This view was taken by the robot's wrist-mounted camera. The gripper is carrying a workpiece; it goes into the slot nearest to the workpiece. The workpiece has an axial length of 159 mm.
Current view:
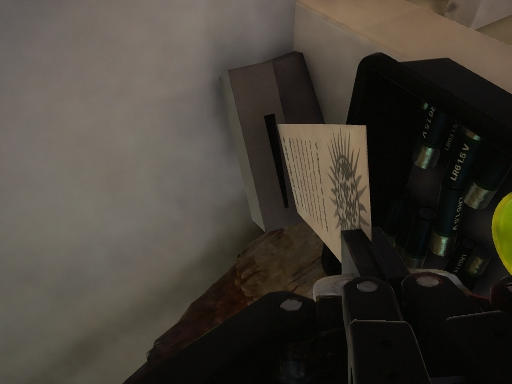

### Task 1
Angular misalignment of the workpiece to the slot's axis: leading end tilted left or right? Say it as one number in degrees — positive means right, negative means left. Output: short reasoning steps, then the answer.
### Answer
Leading end at (287, 169)
50 mm back along its center line: (303, 178)
If it were straight, that would be at (312, 176)
The difference has a component of 8.7 px left
At about 2.02 px/mm, that's 8.7 / 2.02 = 4.3 mm
Its tail end leans asin(4.3 / 50) = 5° that way, so its leading end points right
Final answer: 5
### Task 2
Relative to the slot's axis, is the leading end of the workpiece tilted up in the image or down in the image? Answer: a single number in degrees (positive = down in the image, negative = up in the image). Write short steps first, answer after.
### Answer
Leading end at (287, 169)
50 mm back along its center line: (303, 178)
If it were straight, that would be at (312, 176)
The difference has a component of 1.4 px down in the image
At about 2.08 px/mm, that's 1.4 / 2.08 = 0.7 mm
Its tail end leans asin(0.7 / 50) = 1° that way, so its leading end points up in the image
Final answer: -1
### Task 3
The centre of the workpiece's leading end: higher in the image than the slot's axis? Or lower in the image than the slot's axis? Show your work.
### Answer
Leading end at (287, 169), slot at (276, 162)
Gap along the axis ≈ 15.4 mm
Pushed straight in, it lands at (281, 167)
Its miss has a component of 4.9 px down in the image
Scale that way ≈ 1.68 px/mm
Offset = 4.9 / 1.68 = 2.9 mm
Final answer: lower
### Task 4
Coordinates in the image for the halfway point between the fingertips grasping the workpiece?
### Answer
(361, 257)
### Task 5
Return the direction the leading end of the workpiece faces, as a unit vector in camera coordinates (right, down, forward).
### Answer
[-0.09, -0.13, 0.99]
